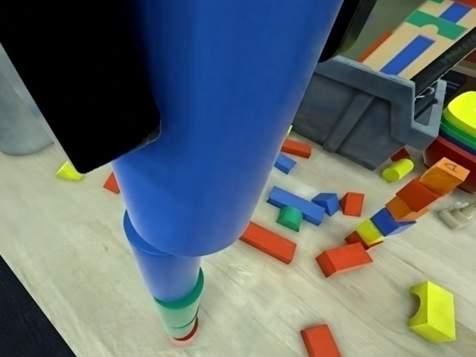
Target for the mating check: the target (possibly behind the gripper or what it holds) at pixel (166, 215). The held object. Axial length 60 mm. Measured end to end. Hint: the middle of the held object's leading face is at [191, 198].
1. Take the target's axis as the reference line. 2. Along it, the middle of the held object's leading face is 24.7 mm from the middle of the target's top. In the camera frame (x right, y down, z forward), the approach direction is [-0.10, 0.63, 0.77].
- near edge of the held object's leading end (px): [195, 258]
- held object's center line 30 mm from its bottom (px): [196, 72]
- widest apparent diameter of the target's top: 86 px
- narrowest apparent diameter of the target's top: 72 px
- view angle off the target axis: 32°
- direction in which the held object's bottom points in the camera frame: [-0.08, 0.64, 0.77]
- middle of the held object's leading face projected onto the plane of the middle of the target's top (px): [188, 243]
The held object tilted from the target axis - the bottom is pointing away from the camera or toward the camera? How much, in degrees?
0°
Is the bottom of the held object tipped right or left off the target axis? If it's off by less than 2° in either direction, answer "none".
none
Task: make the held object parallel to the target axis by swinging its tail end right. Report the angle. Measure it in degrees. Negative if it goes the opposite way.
1
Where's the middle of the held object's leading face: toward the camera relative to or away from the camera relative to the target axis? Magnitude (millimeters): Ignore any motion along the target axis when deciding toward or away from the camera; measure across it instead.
toward, 11.1 mm
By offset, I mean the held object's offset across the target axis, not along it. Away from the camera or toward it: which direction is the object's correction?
Away from the camera.
